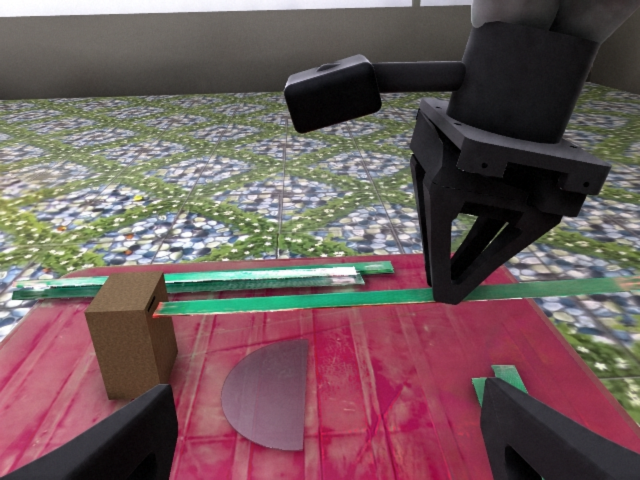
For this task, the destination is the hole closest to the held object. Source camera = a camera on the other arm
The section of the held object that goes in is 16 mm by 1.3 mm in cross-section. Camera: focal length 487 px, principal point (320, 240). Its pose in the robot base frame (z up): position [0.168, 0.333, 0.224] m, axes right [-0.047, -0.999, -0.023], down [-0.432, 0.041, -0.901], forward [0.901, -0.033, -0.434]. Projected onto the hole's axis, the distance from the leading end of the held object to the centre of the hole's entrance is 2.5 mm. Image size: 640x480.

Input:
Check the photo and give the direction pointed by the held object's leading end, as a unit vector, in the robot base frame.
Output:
[0.05, 1.00, -0.05]
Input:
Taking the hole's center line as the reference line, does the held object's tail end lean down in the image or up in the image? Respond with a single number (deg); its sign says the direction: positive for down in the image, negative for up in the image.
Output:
-0.6
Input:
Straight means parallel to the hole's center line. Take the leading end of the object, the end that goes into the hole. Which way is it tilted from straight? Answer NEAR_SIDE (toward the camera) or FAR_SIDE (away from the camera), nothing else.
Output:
FAR_SIDE
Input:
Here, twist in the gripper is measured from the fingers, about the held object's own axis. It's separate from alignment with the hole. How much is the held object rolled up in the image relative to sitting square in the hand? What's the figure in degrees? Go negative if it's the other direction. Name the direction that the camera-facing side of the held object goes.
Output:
-0.1
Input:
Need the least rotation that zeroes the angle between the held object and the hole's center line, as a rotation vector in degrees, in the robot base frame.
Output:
[3, 0, 3]
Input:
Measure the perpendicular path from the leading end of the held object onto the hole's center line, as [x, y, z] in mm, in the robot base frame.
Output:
[1.7, 0.0, 3.5]
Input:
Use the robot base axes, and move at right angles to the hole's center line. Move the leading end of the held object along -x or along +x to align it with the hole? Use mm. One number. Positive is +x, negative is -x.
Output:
2
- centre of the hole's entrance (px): (151, 303)
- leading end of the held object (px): (156, 309)
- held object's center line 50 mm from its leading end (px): (237, 305)
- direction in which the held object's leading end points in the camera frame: [-1.00, 0.06, 0.03]
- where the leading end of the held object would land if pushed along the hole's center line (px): (151, 309)
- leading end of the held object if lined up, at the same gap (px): (155, 303)
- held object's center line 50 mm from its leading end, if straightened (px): (238, 306)
